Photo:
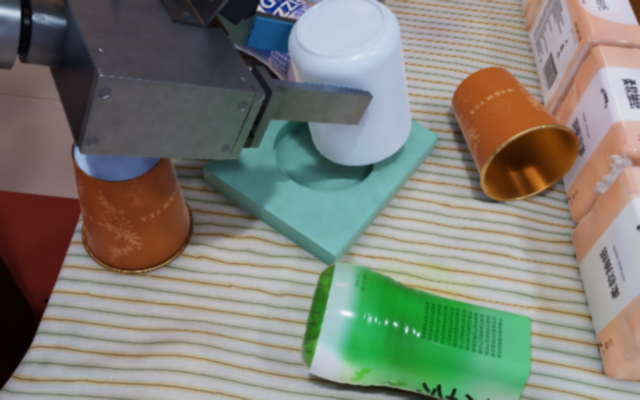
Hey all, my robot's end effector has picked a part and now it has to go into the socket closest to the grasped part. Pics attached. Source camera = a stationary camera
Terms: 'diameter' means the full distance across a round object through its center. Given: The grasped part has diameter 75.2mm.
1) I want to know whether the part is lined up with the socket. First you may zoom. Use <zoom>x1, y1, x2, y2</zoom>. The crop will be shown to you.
<zoom>230, 0, 510, 280</zoom>
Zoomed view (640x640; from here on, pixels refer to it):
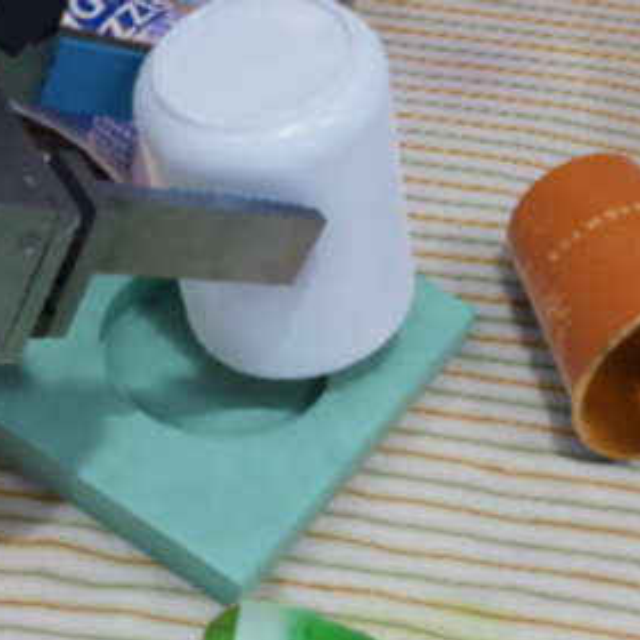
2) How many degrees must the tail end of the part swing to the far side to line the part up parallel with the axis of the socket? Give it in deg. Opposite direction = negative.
3
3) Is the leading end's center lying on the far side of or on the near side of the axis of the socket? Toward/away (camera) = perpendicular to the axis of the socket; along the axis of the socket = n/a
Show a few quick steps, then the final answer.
Leading end at (299, 291), socket at (217, 342)
Gap along the axis ≈ 10.8 mm
Pushed straight in, it lands at (295, 313)
Its miss has a component of 43.3 px to the far side
Scale that way ≈ 2.25 px/mm
Offset = 43.3 / 2.25 = 19.2 mm
Answer: Far side
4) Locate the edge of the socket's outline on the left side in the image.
(101, 321)
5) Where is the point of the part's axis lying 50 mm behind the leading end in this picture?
(277, 180)
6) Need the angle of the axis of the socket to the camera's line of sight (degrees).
41 deg
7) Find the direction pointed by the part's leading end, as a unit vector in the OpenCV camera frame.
[0.19, 0.58, 0.79]
